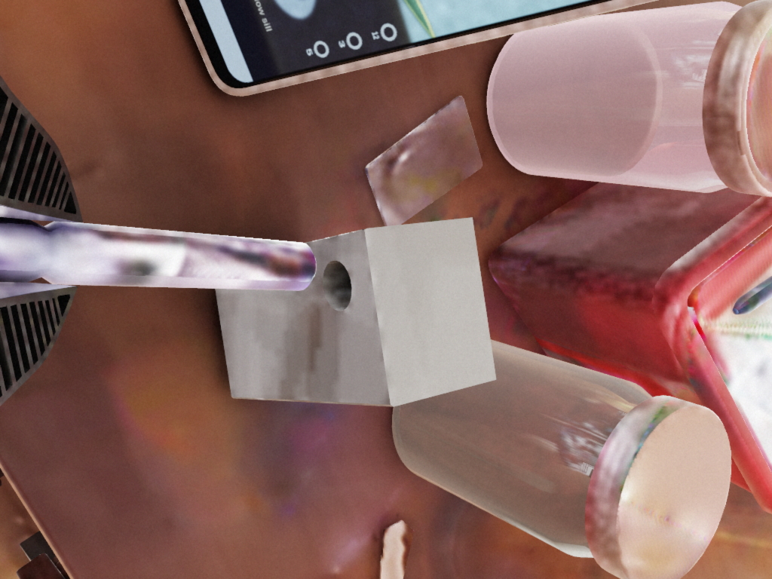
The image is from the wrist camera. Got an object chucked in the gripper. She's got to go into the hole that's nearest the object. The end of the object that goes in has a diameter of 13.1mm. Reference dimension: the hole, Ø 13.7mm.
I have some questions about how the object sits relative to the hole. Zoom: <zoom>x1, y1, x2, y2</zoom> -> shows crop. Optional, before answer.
<zoom>110, 60, 390, 340</zoom>
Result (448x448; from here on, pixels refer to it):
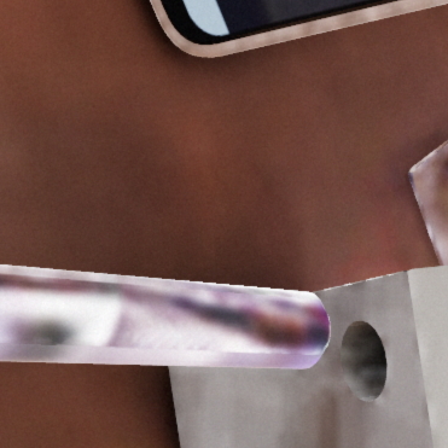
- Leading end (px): (317, 331)
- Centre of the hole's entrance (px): (363, 361)
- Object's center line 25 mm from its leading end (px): (187, 323)
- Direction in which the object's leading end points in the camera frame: [0.76, 0.03, 0.65]
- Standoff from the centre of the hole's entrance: 5.4 mm
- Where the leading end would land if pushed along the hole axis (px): (343, 327)
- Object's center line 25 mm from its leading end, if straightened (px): (183, 348)
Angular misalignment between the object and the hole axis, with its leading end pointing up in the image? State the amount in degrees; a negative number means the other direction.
-8.7
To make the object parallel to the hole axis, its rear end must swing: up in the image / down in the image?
Down
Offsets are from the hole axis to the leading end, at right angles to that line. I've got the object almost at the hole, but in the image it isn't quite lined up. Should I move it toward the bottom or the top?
bottom
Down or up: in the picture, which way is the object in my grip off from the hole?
up
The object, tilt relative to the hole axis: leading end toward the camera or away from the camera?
Away
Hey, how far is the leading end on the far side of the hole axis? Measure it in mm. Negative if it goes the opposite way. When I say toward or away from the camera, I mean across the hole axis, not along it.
4.5
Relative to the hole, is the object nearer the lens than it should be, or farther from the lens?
Farther
